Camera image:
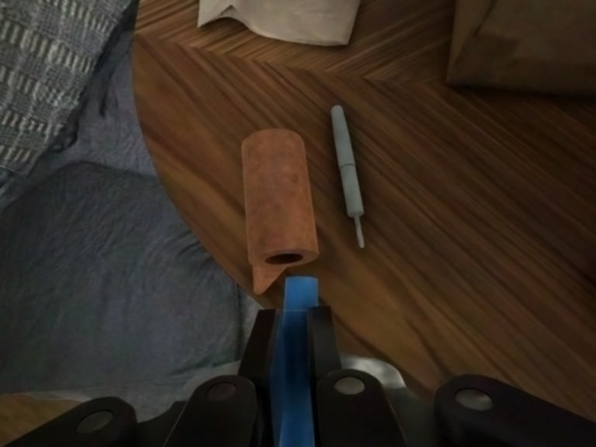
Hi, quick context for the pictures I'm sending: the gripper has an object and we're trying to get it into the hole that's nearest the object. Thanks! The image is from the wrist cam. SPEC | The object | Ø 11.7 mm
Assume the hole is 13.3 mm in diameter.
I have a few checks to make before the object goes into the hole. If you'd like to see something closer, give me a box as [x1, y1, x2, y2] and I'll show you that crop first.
[200, 200, 420, 420]
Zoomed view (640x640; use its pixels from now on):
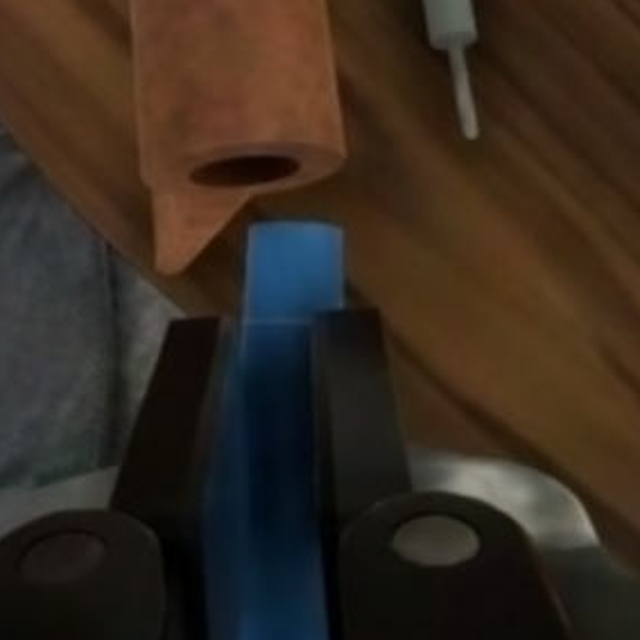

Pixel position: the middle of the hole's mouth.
[244, 172]

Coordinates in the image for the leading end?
[295, 227]

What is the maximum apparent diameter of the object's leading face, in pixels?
93 px

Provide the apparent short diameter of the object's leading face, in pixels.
12 px

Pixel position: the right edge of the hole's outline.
[301, 165]

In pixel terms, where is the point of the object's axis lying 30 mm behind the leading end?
[287, 520]

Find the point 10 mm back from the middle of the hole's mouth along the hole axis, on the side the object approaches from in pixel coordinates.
[253, 257]

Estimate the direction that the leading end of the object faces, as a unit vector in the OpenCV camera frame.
[0.03, -0.96, 0.28]

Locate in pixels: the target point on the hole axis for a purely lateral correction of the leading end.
[251, 238]

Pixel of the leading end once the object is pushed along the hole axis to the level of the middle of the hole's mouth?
[287, 160]

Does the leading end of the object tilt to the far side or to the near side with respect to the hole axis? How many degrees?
near side, 4.4°

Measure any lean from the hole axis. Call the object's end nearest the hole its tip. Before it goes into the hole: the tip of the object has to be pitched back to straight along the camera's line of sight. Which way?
Away from the lens

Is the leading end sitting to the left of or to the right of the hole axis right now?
right

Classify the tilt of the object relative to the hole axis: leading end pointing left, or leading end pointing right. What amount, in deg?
right, 8.1°

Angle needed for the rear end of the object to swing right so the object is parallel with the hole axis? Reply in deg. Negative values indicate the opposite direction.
8.1

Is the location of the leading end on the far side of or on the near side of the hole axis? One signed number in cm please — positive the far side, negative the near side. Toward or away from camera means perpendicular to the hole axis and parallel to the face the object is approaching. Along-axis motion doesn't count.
-0.30

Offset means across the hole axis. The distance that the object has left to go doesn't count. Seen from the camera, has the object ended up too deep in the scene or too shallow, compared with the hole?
Too shallow
